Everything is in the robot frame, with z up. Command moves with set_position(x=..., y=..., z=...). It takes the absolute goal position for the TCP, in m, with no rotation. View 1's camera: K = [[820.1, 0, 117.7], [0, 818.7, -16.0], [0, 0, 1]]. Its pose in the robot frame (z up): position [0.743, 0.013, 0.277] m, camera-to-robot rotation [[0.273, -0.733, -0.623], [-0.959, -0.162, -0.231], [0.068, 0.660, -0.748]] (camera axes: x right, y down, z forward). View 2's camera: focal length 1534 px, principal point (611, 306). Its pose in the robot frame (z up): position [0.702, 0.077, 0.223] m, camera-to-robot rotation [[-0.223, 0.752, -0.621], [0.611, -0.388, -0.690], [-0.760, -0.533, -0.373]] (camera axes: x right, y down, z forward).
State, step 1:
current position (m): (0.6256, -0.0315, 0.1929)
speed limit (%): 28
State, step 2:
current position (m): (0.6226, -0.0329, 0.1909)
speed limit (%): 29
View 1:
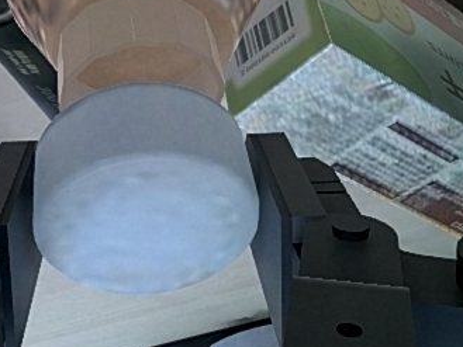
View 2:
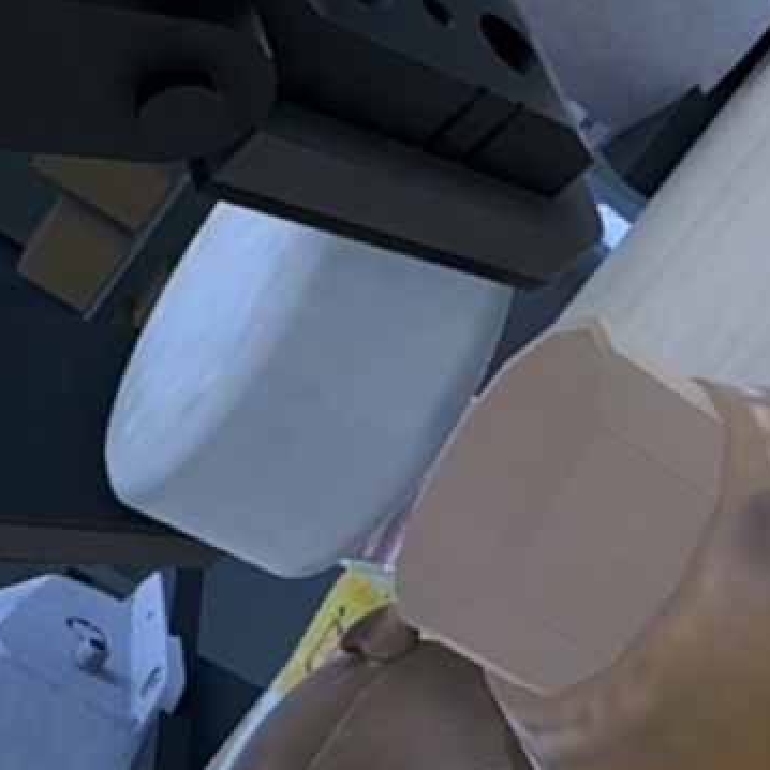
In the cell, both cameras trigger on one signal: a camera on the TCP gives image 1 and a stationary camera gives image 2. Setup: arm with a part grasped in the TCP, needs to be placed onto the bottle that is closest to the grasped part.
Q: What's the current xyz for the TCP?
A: (0.6226, -0.0329, 0.1909)

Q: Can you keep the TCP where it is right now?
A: set_position(x=0.6226, y=-0.0329, z=0.1909)
